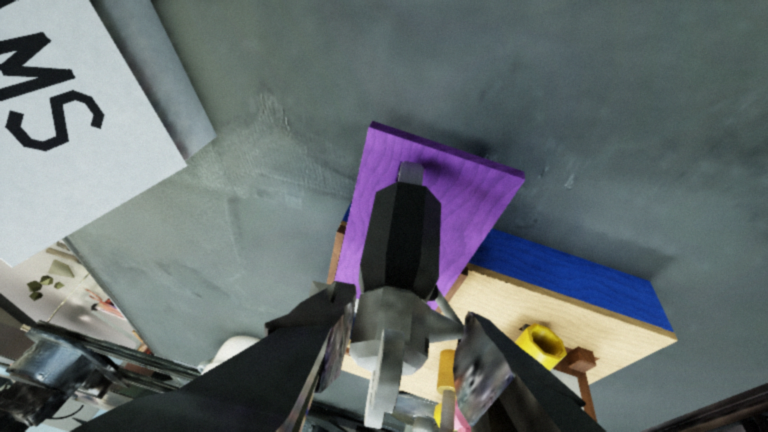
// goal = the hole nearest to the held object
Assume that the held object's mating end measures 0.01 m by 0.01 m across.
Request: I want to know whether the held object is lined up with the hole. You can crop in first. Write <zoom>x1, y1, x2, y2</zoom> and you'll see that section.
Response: <zoom>340, 90, 480, 230</zoom>
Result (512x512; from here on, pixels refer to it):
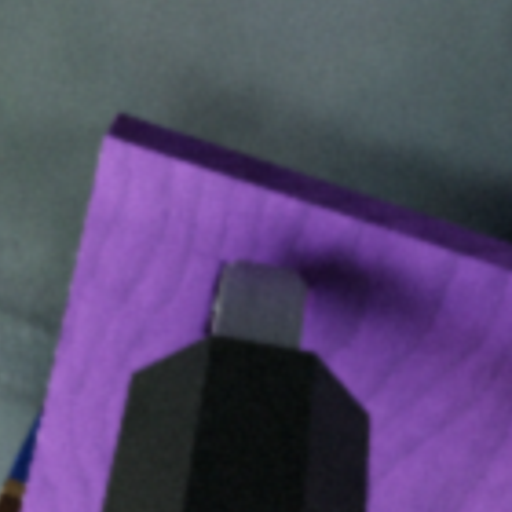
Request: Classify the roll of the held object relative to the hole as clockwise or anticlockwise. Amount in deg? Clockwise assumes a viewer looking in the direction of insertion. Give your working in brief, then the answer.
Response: Across its leading end, its midline runs from x=229, y=279 to x=293, y=290
Matched to the hole, that would run from x=229, y=276 to x=292, y=293
So it's rolled about 6° anticlockwise
So: anticlockwise, 6°
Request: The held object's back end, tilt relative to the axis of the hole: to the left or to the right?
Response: right
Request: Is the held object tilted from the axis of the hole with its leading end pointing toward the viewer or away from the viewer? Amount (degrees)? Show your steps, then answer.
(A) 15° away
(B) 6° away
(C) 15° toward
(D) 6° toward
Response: If it were straight, the held object would be seen about 34° from end-on
It's seen about 40° from end-on
Its back end leans 40 - 34 = 6° away from the viewer, so its leading end points toward the viewer
So: D
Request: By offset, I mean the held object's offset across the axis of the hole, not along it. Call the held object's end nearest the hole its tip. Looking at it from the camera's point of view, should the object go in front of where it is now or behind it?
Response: behind
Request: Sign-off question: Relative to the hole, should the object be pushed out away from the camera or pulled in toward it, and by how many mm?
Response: Out away from the camera, 7.4 mm
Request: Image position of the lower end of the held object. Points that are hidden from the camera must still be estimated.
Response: x=261, y=284
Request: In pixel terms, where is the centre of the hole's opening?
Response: x=254, y=314
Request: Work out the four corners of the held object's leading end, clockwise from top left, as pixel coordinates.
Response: x=234, y=253, x=299, y=265, x=287, y=314, x=224, y=303
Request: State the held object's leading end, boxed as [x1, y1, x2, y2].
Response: [224, 253, 299, 314]
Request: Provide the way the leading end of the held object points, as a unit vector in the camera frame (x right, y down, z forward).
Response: [0.14, -0.75, 0.65]
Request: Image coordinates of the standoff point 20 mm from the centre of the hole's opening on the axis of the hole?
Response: x=226, y=409
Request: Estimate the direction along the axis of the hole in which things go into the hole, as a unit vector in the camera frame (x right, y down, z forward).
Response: [0.22, -0.65, 0.73]
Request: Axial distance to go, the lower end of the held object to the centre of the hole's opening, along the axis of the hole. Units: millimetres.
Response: 3.9 mm
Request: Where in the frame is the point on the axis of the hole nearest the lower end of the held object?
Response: x=249, y=331
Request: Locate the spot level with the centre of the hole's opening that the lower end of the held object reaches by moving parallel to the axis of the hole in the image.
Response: x=266, y=268
